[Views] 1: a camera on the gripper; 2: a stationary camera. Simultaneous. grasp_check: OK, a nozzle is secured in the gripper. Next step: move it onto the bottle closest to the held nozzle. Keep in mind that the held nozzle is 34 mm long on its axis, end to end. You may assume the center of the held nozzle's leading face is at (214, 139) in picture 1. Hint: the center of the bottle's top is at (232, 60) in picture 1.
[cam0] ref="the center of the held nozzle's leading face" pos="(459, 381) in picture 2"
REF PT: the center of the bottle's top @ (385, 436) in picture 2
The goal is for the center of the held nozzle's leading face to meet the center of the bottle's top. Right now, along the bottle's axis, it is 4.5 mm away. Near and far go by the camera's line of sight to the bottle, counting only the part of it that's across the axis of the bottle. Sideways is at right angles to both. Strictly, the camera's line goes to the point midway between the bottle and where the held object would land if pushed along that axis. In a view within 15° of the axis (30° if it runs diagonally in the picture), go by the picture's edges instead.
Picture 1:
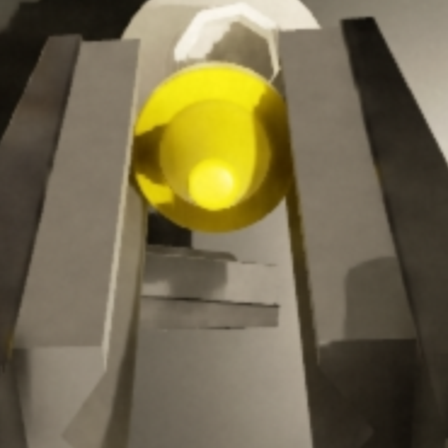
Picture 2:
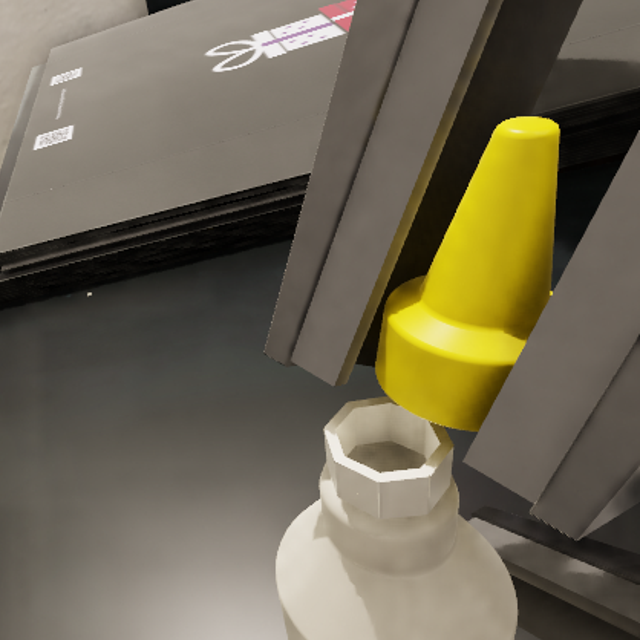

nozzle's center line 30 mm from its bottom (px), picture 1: (213, 178)
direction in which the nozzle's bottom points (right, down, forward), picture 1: [0.12, -0.15, 0.98]
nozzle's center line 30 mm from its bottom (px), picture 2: (518, 161)
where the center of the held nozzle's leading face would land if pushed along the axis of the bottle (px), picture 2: (457, 405)
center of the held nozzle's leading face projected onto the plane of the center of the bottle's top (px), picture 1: (213, 139)

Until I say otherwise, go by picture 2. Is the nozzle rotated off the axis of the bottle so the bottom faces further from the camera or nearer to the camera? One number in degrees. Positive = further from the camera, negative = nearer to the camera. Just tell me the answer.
-5

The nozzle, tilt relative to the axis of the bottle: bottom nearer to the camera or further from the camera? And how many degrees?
nearer, 5°

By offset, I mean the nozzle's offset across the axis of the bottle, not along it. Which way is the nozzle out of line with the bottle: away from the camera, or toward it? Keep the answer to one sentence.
It is out of line away from the camera.

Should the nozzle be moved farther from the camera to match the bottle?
No

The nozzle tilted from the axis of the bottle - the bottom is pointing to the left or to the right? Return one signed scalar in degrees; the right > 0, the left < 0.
-6

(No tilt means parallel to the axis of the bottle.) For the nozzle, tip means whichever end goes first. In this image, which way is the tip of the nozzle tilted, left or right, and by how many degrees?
Left, 6 degrees

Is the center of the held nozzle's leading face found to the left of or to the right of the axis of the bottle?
right

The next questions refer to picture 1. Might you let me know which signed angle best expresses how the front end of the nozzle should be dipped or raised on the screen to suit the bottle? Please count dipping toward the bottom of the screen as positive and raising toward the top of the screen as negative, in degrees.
+8°

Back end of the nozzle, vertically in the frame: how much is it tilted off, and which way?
8°, down
